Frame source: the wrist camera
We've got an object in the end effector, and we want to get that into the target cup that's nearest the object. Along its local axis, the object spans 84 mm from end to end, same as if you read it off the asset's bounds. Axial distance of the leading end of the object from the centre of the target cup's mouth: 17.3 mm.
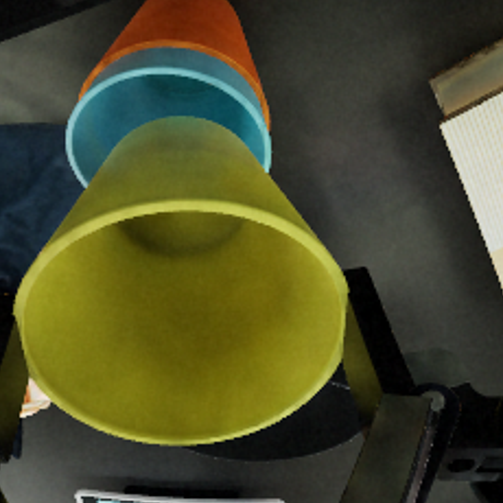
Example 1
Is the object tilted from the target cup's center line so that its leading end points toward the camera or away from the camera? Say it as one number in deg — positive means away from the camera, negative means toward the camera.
+16

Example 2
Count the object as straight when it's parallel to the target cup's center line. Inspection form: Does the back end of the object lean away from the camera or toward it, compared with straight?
The back end leans 16° toward the camera.

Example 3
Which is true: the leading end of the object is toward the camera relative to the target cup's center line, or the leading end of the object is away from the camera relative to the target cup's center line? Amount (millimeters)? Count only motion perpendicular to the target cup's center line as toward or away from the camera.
Toward, 1.1 mm

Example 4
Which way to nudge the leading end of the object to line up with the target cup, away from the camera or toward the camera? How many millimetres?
Away, 1.1 mm

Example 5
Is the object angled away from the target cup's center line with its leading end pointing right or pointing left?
Left

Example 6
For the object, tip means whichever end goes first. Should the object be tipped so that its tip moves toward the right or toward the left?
Its tip should move toward the right.
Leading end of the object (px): [180, 187]
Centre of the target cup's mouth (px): [166, 156]
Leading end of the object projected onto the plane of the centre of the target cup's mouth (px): [184, 156]
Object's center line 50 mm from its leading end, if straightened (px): [162, 298]
